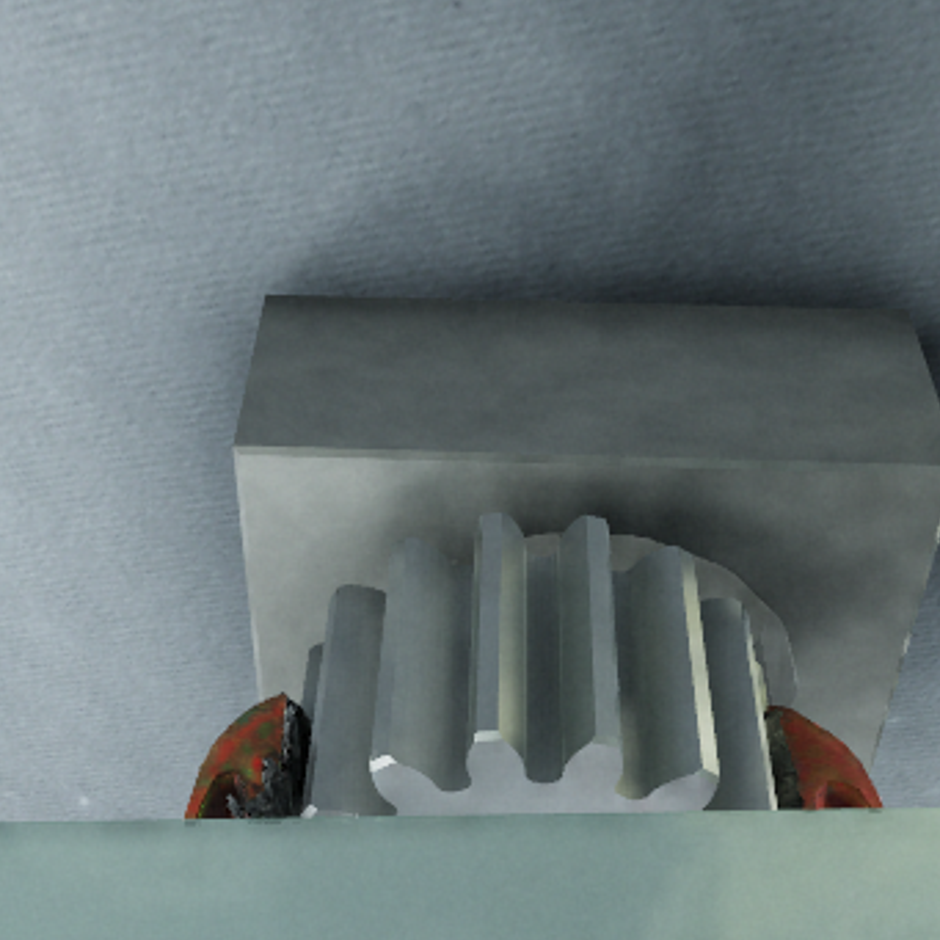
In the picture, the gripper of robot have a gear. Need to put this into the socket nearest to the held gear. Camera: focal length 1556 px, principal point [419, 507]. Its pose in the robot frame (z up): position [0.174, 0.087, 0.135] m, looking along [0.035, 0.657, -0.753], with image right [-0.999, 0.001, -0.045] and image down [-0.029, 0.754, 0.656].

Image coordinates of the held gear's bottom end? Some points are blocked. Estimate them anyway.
[532, 674]

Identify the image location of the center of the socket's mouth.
[576, 693]

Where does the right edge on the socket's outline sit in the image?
[797, 689]

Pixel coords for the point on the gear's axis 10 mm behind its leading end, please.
[532, 756]

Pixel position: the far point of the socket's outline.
[578, 828]

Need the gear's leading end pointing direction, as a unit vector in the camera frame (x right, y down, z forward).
[0.05, -0.66, 0.75]

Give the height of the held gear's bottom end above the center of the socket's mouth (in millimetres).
8

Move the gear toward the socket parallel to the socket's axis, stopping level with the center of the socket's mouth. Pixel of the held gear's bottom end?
[531, 611]

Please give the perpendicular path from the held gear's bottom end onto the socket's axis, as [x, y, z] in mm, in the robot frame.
[-5.1, 11.7, 0.0]

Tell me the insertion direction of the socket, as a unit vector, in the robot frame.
[0.00, 0.00, -1.00]

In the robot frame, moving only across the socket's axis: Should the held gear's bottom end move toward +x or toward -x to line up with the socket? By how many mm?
5 mm -x

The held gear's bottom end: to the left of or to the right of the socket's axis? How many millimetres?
4 mm left

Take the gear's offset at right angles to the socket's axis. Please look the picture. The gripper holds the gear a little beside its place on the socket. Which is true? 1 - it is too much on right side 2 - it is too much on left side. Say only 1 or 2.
2

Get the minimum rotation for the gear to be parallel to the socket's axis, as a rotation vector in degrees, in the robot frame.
[0, 0, 0]

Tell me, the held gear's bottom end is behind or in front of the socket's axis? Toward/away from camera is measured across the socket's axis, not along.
In front

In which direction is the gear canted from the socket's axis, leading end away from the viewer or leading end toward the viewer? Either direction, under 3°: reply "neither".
neither

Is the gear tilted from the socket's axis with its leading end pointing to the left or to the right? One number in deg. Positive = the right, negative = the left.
0
